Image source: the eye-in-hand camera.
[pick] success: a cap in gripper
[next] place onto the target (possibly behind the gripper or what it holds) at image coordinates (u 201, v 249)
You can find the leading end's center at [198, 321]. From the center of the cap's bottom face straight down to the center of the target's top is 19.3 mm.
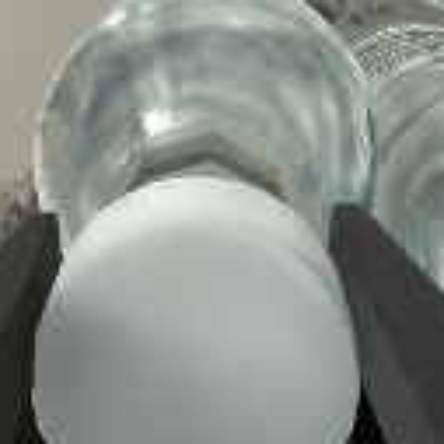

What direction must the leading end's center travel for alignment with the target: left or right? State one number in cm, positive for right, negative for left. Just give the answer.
0.0

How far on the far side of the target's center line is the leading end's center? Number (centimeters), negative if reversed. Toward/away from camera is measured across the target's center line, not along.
0.2

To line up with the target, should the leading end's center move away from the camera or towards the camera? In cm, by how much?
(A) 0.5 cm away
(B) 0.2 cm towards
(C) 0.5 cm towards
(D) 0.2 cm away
B

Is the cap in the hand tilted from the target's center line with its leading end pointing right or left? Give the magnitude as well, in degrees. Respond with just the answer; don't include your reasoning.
0 degrees

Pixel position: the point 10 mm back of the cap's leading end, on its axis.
[195, 363]

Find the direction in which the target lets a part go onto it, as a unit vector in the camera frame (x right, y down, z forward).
[0.01, -0.01, 1.00]

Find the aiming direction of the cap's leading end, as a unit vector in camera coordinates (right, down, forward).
[0.01, -0.04, 1.00]

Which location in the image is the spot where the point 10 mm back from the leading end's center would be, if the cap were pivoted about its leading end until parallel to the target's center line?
[195, 360]

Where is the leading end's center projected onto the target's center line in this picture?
[196, 305]
